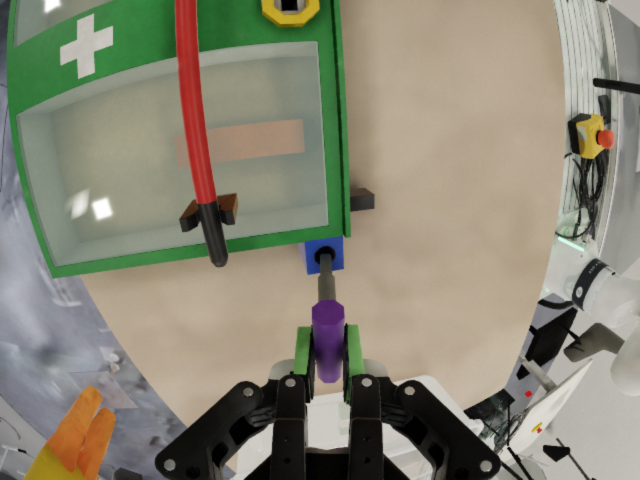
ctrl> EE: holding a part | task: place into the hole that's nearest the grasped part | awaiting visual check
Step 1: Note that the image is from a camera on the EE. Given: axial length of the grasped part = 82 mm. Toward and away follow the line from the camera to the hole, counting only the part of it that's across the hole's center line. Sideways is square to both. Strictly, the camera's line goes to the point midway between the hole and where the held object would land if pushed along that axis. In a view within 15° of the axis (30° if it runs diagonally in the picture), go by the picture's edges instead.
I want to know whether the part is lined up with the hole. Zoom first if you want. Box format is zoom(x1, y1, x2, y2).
zoom(280, 210, 380, 310)
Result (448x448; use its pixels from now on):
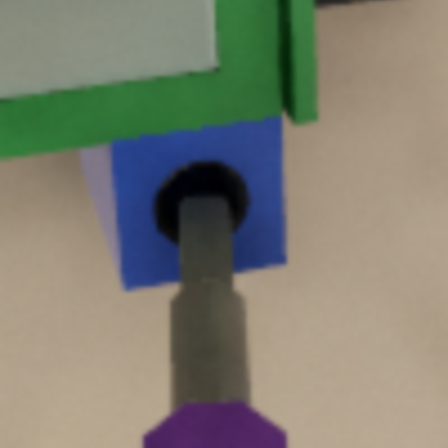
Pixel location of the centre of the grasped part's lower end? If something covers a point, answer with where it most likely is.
(204, 209)
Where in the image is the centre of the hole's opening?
(201, 205)
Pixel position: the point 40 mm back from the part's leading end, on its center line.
(211, 404)
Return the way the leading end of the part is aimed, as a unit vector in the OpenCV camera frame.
[-0.01, -0.64, 0.77]
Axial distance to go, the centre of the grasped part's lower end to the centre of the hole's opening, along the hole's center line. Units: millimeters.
1.9 mm
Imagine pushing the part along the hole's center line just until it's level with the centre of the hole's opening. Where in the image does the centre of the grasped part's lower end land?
(201, 204)
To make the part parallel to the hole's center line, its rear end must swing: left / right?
right
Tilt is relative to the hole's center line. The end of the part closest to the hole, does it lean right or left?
It leans right.
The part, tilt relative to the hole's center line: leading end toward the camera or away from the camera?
toward
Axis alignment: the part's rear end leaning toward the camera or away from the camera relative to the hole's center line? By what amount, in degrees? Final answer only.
away, 10°
